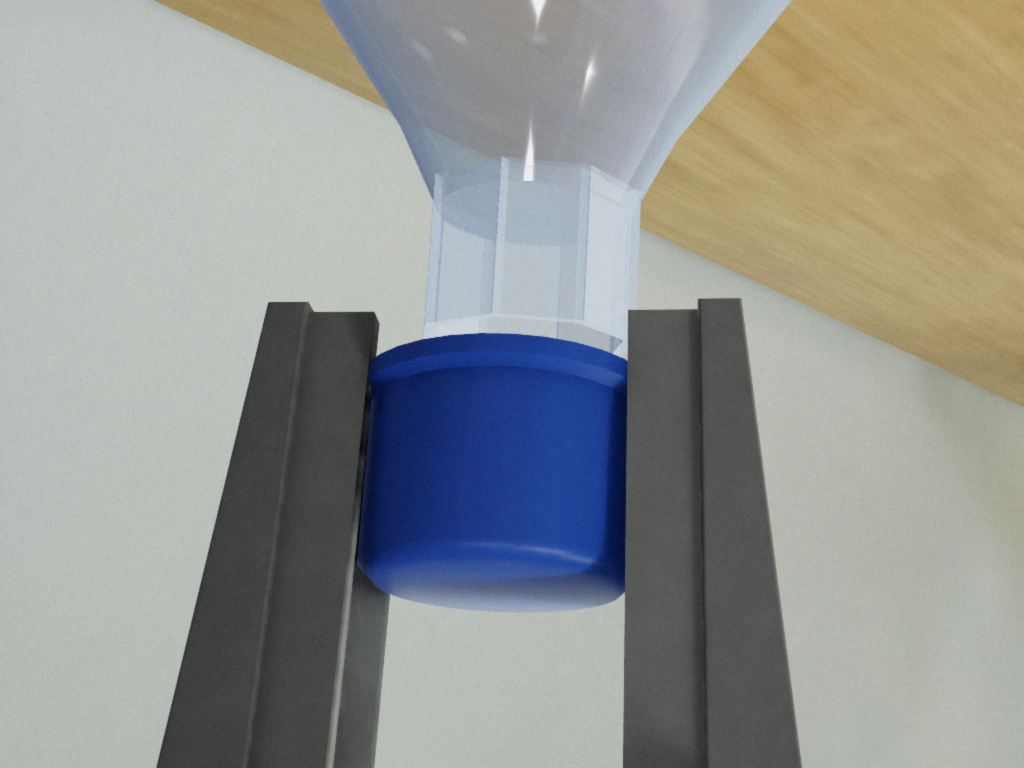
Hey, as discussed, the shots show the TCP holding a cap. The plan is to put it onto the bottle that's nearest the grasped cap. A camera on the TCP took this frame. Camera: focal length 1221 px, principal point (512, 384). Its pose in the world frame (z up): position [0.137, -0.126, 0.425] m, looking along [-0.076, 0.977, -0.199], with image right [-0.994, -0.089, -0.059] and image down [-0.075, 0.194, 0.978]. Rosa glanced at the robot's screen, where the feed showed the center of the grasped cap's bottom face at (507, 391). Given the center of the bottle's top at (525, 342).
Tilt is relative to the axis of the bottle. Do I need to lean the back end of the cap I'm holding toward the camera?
No.

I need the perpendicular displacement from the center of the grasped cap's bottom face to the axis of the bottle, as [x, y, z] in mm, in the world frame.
[-2.8, 11.7, 0.0]

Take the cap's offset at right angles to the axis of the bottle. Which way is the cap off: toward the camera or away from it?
Toward the camera, 11.9 mm.

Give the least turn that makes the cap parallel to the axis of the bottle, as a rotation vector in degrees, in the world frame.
[-10, 0, 0]

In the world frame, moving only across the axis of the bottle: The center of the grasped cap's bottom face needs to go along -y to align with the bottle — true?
no
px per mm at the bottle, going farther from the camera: 1.8
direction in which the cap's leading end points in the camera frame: [0.04, -0.93, 0.36]
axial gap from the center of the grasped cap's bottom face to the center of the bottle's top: 8.9 mm
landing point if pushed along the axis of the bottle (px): (511, 317)
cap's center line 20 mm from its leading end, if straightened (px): (496, 566)
